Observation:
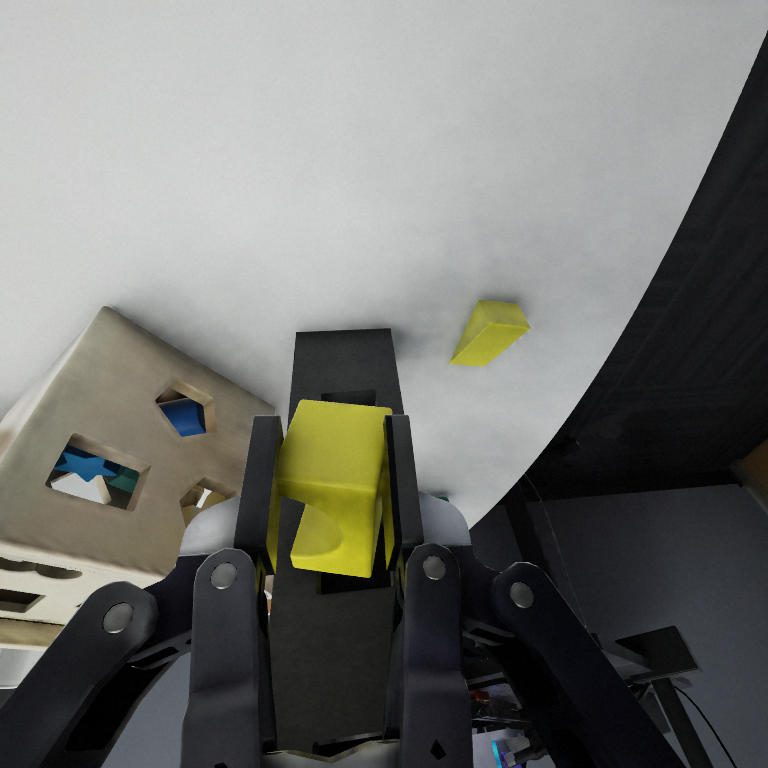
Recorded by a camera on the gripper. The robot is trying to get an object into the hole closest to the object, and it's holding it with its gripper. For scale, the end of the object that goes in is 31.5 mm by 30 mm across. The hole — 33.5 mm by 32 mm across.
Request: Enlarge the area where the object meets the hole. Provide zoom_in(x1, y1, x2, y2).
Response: zoom_in(170, 420, 470, 720)
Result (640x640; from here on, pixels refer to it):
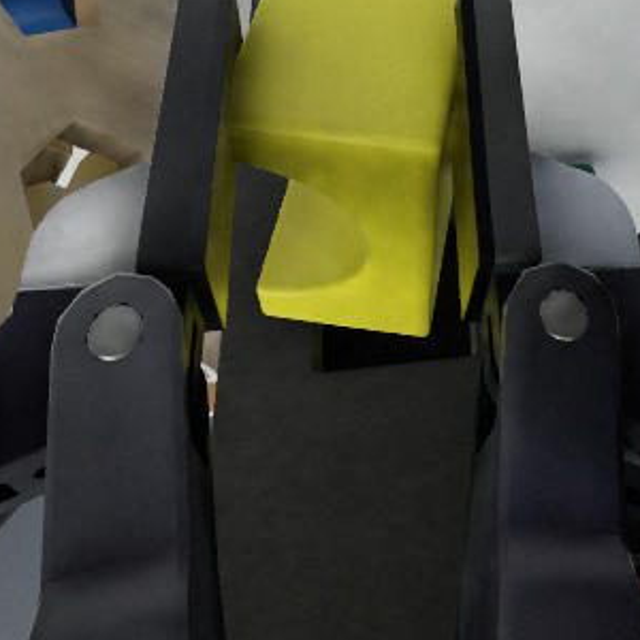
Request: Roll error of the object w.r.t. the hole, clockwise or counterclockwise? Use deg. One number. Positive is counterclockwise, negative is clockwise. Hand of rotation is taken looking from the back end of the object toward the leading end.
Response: -13
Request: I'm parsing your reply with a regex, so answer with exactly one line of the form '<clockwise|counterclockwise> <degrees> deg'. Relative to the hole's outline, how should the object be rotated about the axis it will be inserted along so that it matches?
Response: counterclockwise 13 deg
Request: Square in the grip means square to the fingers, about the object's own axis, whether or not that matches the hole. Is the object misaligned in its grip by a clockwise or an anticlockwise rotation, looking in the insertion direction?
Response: Clockwise
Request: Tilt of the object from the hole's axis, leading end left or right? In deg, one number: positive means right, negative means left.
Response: -1
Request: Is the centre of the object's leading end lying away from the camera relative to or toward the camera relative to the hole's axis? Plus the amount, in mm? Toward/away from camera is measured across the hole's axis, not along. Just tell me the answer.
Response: toward, 0.6 mm
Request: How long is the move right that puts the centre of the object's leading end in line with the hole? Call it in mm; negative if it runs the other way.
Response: +4.8
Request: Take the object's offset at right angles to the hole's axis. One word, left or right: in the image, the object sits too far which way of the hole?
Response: left
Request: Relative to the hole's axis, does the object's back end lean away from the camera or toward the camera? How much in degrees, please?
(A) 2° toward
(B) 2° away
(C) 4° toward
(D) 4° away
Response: B
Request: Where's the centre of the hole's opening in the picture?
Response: [393, 277]
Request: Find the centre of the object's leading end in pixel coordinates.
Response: [364, 243]
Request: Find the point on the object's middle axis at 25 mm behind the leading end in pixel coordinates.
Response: [358, 173]
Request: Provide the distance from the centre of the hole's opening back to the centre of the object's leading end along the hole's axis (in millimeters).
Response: 19.0 mm
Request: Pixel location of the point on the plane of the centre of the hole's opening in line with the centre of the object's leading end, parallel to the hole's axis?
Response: [370, 283]
